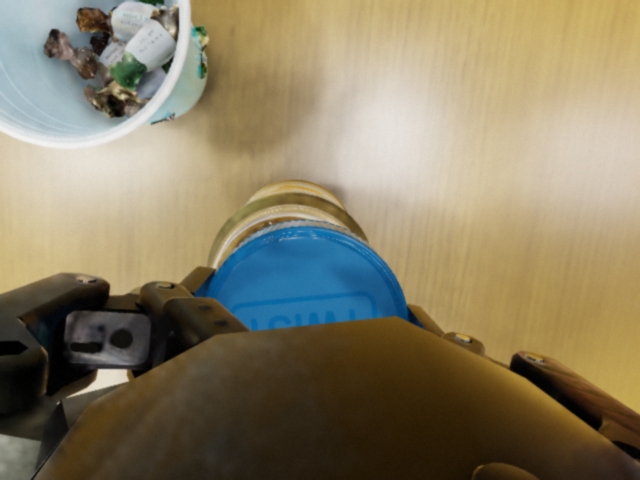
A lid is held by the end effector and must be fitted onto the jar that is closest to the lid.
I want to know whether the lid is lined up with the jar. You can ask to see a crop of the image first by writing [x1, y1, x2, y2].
[140, 130, 490, 480]
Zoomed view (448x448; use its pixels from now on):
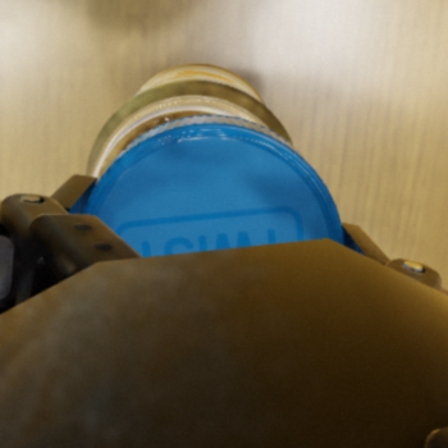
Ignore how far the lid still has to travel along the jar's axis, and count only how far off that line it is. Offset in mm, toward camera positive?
-6 mm
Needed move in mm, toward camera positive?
6 mm
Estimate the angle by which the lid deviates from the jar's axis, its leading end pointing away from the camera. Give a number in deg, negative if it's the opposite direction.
4
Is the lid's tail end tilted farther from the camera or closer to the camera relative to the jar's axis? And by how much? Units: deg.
4° closer
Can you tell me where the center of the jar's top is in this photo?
(192, 208)
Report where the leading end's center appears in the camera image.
(210, 237)
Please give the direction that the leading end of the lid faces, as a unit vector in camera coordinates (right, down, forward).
[-0.04, -0.13, 0.99]
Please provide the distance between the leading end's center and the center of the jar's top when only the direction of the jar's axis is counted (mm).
10
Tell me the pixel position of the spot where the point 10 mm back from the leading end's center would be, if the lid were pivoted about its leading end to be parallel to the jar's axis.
(210, 249)
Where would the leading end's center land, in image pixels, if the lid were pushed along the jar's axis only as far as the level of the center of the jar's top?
(210, 226)
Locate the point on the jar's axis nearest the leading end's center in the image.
(191, 218)
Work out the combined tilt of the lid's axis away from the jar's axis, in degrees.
4
